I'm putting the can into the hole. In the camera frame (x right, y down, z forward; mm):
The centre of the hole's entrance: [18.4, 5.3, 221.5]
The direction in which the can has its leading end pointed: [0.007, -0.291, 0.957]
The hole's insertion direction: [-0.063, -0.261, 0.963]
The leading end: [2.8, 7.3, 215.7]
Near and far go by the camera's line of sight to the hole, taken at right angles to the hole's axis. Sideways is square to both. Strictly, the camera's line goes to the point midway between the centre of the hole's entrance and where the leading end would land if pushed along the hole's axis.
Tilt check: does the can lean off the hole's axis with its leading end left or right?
right
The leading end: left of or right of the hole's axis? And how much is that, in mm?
left, 15.0 mm
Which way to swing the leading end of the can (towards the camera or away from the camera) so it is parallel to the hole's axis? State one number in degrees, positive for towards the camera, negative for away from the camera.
0
